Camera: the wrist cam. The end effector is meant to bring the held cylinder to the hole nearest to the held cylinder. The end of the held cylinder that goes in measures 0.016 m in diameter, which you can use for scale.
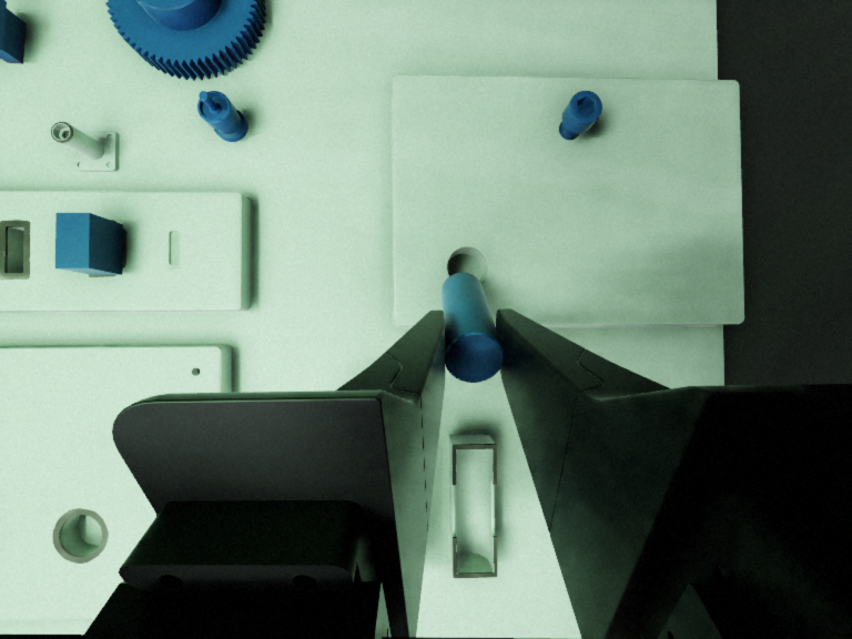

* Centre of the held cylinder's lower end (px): (461, 291)
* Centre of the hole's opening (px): (467, 267)
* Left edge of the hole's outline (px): (447, 266)
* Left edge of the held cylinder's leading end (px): (441, 290)
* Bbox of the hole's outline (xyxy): [447, 246, 487, 287]
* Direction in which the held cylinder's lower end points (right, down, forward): [0.02, -0.44, 0.90]
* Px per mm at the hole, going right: 2.4
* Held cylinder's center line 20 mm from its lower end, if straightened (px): (469, 285)
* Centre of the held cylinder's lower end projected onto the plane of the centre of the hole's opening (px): (459, 293)
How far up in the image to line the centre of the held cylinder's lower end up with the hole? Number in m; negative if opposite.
0.0110
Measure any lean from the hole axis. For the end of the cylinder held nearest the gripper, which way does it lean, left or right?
left
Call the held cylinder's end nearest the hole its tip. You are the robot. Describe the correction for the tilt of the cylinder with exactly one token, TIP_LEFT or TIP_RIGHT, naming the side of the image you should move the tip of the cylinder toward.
TIP_LEFT
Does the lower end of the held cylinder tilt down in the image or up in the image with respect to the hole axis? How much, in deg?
27 degrees up
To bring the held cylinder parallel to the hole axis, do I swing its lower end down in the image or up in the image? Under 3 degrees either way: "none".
Down
